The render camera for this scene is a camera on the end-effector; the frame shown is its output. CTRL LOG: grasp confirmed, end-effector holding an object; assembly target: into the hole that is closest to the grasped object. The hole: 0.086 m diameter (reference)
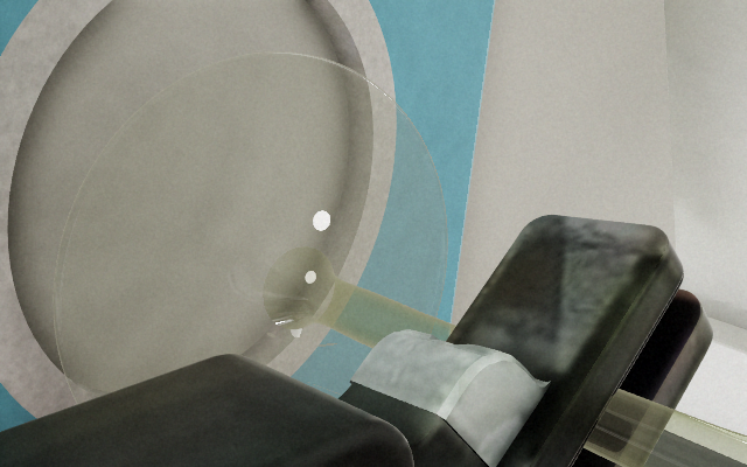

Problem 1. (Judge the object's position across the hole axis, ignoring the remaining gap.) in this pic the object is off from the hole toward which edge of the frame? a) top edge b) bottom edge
b

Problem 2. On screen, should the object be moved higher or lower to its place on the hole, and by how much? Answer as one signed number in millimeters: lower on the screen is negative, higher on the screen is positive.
+10.9 mm

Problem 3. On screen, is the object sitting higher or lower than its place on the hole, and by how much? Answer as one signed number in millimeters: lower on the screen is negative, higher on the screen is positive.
-10.9 mm

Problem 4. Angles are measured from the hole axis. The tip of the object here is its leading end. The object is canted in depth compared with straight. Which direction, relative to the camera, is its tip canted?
Away from the camera

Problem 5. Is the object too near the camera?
No

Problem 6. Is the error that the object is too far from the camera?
Yes

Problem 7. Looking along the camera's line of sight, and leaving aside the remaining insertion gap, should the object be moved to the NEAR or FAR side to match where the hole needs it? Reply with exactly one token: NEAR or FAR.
NEAR
